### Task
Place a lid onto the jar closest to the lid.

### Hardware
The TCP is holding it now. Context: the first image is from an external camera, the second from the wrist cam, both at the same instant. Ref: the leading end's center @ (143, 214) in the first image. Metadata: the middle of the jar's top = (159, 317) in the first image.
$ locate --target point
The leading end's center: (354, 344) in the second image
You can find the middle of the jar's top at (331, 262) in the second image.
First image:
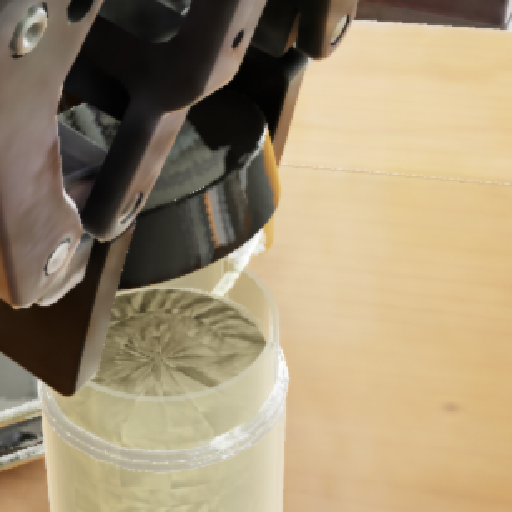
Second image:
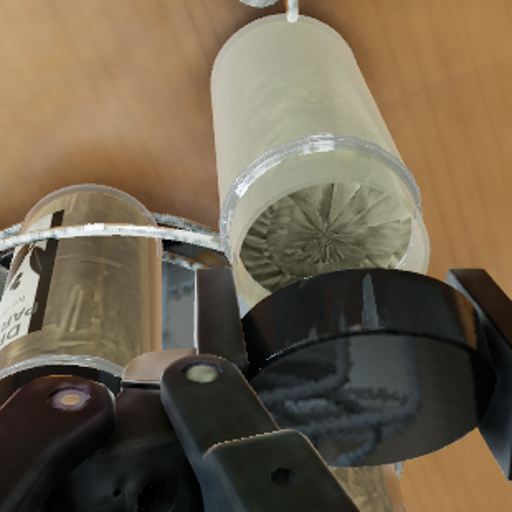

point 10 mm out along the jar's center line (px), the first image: (158, 272)
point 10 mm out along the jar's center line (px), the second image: (339, 293)
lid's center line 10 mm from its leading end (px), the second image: (362, 395)
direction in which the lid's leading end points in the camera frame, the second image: [-0.01, -0.66, 0.75]
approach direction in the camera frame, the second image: [-0.02, -0.45, 0.89]
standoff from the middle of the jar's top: 22 mm
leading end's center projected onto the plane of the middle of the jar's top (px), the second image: (334, 270)
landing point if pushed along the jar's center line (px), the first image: (146, 315)
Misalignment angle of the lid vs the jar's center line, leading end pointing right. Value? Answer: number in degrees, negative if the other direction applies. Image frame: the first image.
12
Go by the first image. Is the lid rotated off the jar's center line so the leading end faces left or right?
right
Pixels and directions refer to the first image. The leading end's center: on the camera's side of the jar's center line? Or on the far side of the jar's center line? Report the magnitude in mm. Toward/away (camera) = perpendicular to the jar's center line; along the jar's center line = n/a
far side, 1 mm
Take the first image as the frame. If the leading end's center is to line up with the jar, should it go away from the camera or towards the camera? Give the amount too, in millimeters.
towards, 1 mm
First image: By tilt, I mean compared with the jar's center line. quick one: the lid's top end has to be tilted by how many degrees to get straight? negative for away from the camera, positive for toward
+9°
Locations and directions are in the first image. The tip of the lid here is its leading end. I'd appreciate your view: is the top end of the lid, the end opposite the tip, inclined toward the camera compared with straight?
No
